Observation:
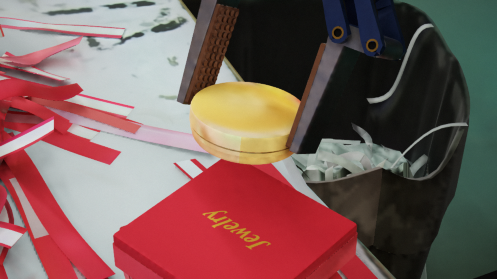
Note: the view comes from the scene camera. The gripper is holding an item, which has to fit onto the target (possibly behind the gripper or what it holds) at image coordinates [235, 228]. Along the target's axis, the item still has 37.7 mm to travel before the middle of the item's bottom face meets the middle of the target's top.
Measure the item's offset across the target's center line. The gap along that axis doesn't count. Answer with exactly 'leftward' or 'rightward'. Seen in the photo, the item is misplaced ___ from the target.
rightward
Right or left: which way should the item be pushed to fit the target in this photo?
It should be pushed to the left.
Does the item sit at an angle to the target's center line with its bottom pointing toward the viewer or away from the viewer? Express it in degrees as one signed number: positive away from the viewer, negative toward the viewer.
-8
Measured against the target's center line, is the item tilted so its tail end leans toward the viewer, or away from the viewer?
Away
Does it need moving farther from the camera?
No.
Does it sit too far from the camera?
Yes.
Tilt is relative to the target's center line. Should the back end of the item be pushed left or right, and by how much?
Left, 6°
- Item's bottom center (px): (246, 136)
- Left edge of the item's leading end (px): (191, 132)
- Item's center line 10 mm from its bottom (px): (248, 119)
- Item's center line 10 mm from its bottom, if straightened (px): (246, 121)
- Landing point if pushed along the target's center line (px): (246, 192)
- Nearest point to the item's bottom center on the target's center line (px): (235, 172)
